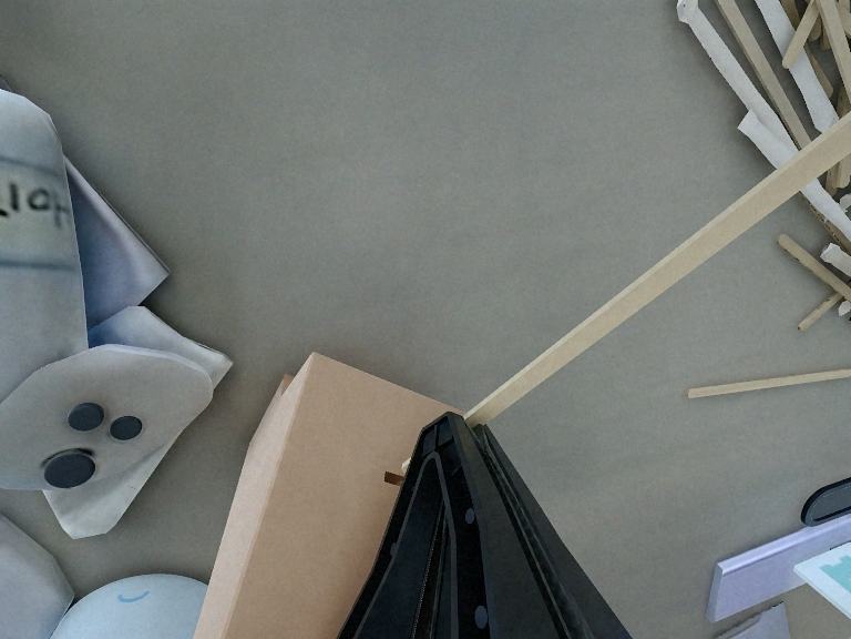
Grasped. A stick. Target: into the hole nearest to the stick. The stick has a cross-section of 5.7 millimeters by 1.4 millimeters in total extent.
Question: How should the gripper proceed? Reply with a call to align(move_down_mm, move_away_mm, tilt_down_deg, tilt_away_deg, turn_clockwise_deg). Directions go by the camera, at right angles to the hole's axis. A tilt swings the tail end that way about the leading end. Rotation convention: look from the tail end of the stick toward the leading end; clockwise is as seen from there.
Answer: align(0.1, 3.0, 4, -10, 1)

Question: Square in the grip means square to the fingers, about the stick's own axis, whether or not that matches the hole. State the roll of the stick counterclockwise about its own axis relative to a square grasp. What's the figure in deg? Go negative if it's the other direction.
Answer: -1

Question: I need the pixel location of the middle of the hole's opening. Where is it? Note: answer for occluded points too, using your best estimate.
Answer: [395, 479]

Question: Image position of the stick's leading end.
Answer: [406, 472]

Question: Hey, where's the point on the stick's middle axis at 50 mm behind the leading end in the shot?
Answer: [531, 376]

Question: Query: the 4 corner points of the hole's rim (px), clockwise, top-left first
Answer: [385, 471], [405, 477], [405, 487], [384, 481]

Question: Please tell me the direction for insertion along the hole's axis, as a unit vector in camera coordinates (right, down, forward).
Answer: [-0.54, 0.56, 0.62]

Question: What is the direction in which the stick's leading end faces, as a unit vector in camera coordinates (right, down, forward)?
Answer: [-0.61, 0.63, 0.47]

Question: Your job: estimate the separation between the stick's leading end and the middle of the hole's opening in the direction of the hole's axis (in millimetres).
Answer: 11 mm

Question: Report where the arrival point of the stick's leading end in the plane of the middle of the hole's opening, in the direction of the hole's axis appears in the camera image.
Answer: [388, 483]
